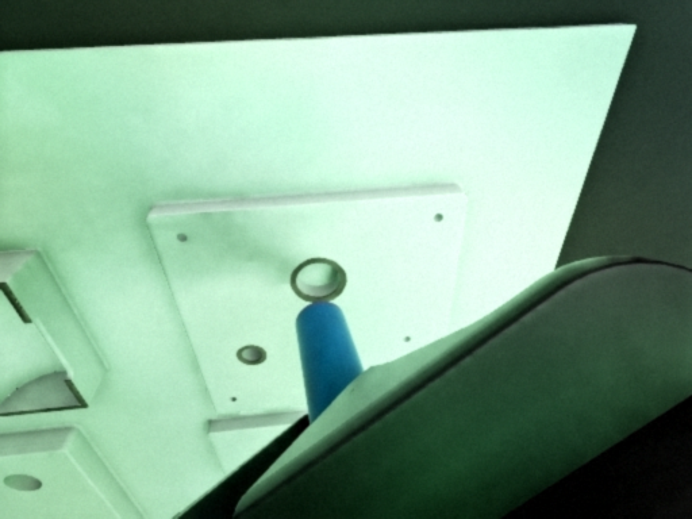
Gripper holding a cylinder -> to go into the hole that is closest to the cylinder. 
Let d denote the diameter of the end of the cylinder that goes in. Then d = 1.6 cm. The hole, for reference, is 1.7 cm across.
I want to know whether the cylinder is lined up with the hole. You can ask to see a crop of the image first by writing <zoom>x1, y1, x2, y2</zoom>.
<zoom>150, 220, 430, 500</zoom>
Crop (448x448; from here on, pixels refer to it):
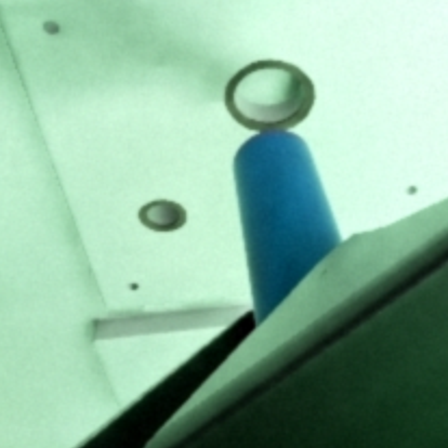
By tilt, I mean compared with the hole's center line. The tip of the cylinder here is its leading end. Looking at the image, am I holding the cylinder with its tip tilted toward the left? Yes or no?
Yes
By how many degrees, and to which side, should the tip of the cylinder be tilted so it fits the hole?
6° to the right
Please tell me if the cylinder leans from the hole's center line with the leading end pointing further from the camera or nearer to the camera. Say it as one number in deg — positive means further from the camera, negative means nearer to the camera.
+9
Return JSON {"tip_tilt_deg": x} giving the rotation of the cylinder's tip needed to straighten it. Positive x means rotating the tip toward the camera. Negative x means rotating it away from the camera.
{"tip_tilt_deg": 9}
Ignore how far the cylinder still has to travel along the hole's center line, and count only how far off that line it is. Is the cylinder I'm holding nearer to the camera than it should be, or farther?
It's nearer than it should be.
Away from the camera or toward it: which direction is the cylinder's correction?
Away from the camera.
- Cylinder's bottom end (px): (272, 162)
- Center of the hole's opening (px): (269, 97)
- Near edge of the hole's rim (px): (267, 68)
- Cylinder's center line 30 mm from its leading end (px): (300, 269)
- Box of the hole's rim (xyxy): [234, 68, 305, 124]
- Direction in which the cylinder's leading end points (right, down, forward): [-0.20, -0.42, 0.89]
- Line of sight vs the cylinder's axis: 35 deg
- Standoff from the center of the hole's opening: 2.81 cm
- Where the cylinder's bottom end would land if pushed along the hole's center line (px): (266, 80)
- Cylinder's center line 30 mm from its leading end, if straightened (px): (281, 292)
